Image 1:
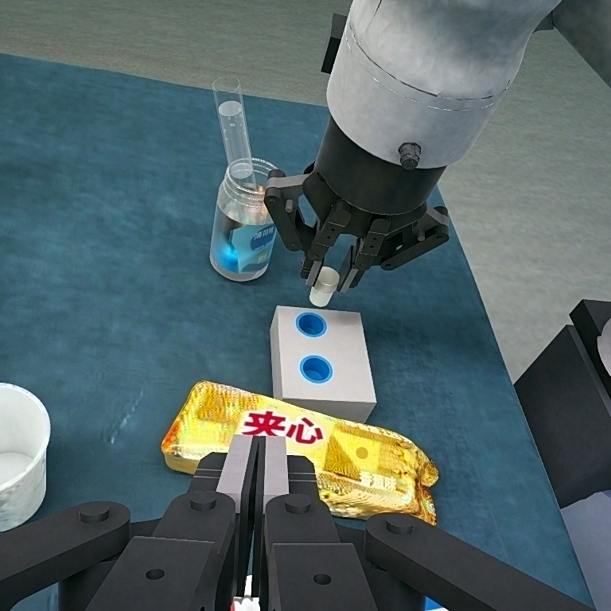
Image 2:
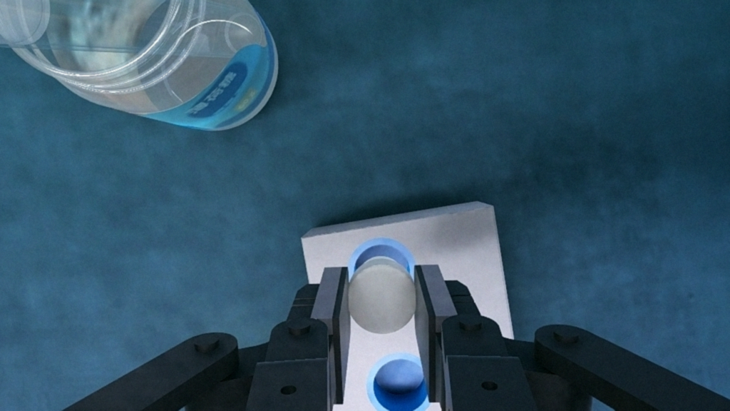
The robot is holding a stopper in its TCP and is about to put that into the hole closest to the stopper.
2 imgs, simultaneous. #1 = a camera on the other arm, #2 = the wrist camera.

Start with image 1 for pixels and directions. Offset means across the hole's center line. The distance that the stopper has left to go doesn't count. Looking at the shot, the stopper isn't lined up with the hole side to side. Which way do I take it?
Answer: Right
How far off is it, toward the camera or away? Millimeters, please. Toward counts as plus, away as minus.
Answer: -3.1 mm
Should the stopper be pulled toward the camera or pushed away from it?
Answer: pulled
